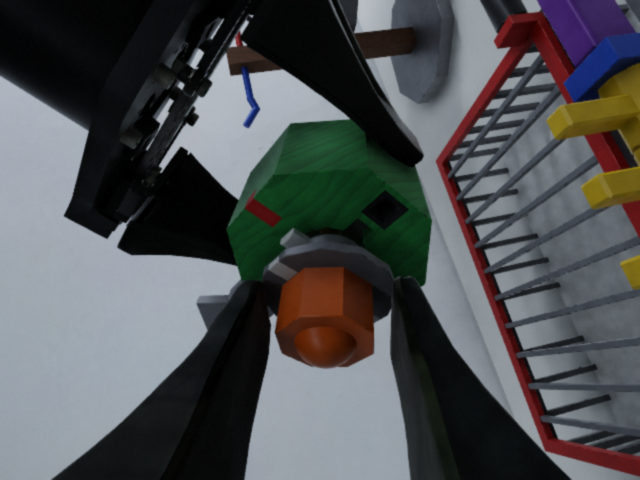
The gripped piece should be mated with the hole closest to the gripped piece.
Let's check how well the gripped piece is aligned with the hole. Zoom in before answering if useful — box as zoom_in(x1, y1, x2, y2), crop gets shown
zoom_in(210, 120, 490, 400)
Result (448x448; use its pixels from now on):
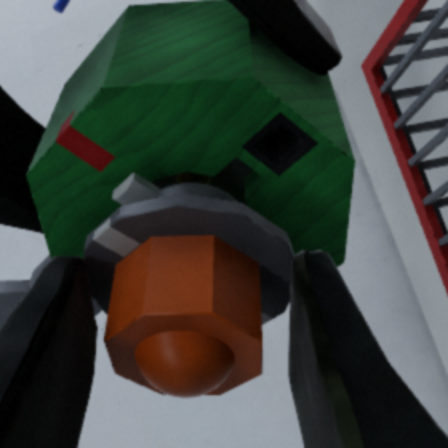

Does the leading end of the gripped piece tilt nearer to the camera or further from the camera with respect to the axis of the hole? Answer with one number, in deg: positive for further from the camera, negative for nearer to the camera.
-7

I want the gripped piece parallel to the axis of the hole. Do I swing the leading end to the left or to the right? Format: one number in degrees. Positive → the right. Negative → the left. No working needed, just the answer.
0

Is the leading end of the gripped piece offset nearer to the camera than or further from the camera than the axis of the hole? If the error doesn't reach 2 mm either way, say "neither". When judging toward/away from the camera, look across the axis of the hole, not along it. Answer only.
Nearer

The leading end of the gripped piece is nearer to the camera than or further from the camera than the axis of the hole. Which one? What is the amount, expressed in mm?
3.3 mm nearer

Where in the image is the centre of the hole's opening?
(191, 220)

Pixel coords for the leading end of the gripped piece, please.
(192, 219)

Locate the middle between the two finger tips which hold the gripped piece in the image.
(190, 288)

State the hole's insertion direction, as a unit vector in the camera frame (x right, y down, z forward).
[0.05, -0.61, 0.79]

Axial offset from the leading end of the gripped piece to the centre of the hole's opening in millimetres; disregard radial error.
3.5 mm

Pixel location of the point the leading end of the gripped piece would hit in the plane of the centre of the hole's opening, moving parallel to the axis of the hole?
(193, 208)

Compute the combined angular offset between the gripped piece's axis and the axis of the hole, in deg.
7
